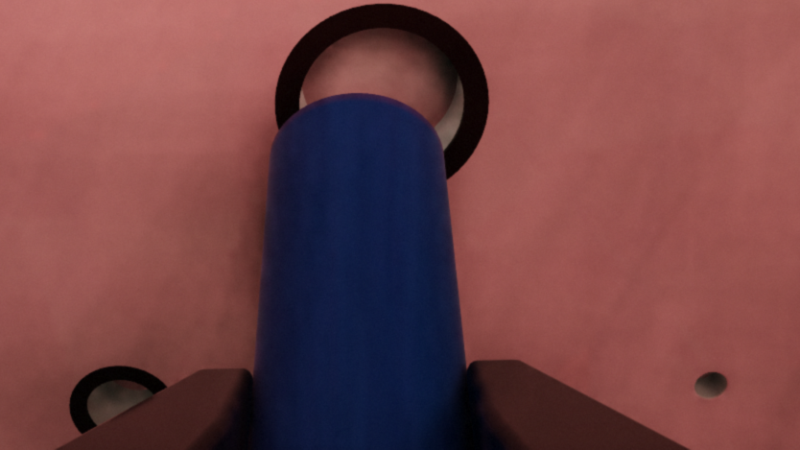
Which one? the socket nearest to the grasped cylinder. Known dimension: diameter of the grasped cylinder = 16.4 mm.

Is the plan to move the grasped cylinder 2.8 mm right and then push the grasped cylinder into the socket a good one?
Not yet. Tilt the grasped cylinder's back end 14° closer to the camera, pivoting on its leading end. Then make that move, and slide it straight in.
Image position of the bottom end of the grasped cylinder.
(356, 160)
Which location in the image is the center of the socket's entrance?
(381, 106)
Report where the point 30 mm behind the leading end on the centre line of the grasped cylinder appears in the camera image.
(360, 416)
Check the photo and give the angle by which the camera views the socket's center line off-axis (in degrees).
23°
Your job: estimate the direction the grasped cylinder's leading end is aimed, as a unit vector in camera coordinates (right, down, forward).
[0.00, -0.64, 0.77]
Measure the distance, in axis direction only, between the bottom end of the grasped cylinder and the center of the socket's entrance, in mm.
12.6 mm
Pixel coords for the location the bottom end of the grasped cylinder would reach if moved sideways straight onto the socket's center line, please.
(385, 158)
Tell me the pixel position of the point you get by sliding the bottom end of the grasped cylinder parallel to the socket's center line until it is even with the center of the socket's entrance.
(355, 108)
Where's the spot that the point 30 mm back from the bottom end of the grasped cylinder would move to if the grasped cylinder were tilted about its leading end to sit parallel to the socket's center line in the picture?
(362, 341)
